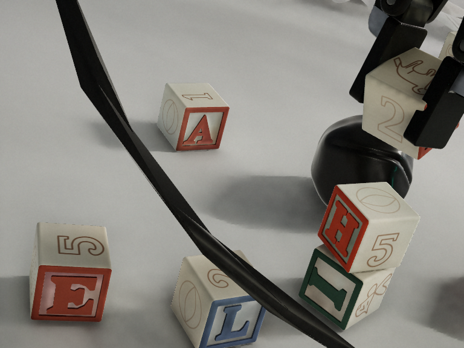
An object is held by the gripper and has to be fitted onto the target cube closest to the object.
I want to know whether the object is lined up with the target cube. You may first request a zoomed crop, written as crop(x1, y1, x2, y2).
crop(244, 20, 464, 240)
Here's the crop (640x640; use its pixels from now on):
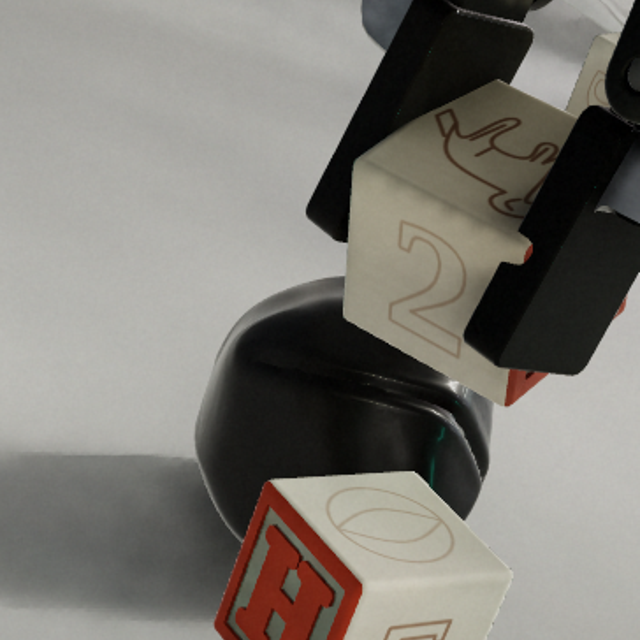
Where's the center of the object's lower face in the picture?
[482, 316]
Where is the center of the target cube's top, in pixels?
[390, 524]
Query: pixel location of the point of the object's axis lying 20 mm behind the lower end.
[493, 211]
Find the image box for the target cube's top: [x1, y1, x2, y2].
[262, 467, 520, 586]
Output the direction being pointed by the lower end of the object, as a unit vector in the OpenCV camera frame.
[0.07, 0.72, 0.69]
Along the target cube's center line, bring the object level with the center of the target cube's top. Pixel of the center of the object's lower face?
[398, 531]
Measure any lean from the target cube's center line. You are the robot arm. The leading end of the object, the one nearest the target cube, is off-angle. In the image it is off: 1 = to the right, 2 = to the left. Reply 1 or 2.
1
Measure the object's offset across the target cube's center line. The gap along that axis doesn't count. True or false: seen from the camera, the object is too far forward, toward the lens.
True
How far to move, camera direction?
1.2 mm away from the camera.
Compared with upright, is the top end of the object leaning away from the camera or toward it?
toward
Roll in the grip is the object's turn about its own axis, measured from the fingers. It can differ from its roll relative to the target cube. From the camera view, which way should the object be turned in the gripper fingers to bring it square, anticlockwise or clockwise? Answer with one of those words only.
clockwise
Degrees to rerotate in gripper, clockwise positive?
+11°
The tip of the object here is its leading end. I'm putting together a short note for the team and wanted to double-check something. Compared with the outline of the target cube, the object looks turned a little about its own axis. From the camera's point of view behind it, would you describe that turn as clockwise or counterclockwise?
Counterclockwise
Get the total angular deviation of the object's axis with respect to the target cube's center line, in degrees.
21
